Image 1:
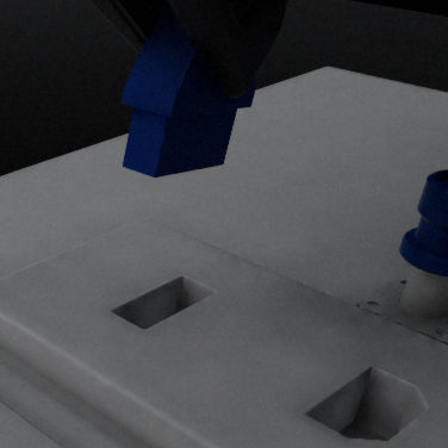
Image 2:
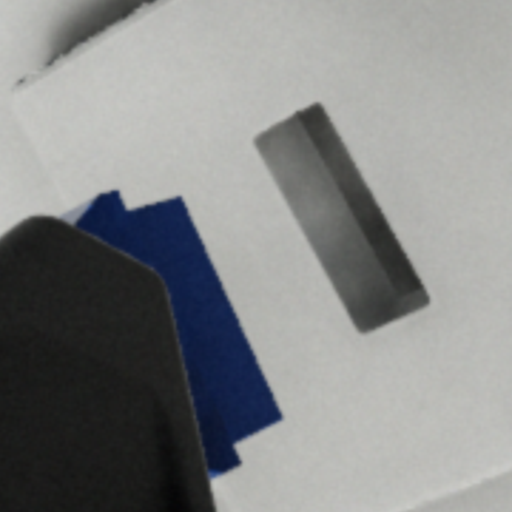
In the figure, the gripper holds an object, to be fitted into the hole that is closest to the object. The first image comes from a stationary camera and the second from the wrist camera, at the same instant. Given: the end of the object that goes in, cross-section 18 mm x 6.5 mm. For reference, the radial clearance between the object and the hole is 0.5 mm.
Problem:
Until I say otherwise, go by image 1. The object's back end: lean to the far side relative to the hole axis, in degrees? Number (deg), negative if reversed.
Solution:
8
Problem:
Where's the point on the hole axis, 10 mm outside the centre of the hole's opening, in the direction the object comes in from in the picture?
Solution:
(172, 250)
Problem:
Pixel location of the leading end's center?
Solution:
(174, 165)
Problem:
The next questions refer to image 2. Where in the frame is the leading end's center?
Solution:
(199, 321)
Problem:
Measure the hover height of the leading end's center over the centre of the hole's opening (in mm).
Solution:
25 mm
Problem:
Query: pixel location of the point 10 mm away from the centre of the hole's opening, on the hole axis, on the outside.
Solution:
(295, 251)
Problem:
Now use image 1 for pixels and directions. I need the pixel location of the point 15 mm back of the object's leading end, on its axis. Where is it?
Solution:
(195, 69)
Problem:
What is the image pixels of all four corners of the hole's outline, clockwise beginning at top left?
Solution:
(110, 310), (182, 275), (217, 291), (144, 329)
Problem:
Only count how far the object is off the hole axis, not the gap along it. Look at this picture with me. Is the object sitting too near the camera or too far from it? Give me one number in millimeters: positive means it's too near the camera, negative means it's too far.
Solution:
-1 mm
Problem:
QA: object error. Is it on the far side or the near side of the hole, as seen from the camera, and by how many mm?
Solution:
Far side, 1 mm
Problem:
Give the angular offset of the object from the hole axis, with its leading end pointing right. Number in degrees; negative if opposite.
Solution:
-3
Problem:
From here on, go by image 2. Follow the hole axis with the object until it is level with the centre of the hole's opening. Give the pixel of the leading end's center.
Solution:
(320, 231)
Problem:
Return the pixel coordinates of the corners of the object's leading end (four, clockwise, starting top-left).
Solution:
(118, 229), (181, 195), (284, 419), (217, 448)
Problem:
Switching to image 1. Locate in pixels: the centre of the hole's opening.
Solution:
(164, 300)
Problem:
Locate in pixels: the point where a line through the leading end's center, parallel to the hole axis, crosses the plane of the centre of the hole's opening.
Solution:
(153, 296)
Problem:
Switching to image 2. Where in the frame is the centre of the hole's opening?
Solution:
(339, 218)
